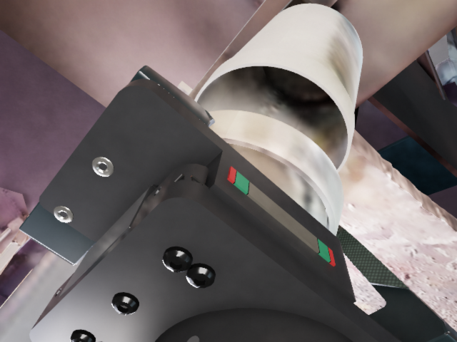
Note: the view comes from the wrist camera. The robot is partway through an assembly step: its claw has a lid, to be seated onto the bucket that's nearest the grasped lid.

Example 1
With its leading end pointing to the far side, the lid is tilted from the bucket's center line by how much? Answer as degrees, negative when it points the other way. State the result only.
-1
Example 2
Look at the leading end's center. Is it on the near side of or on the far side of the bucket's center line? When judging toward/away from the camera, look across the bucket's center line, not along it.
far side
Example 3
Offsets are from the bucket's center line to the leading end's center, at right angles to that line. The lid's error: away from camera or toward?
Away from the camera.
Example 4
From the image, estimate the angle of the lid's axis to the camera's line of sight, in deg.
51°
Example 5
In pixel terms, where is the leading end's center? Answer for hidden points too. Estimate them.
[245, 185]
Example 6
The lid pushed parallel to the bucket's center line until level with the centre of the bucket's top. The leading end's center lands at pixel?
[261, 148]
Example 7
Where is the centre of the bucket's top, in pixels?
[264, 137]
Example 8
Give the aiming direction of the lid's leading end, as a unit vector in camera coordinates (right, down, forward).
[0.34, -0.69, 0.64]
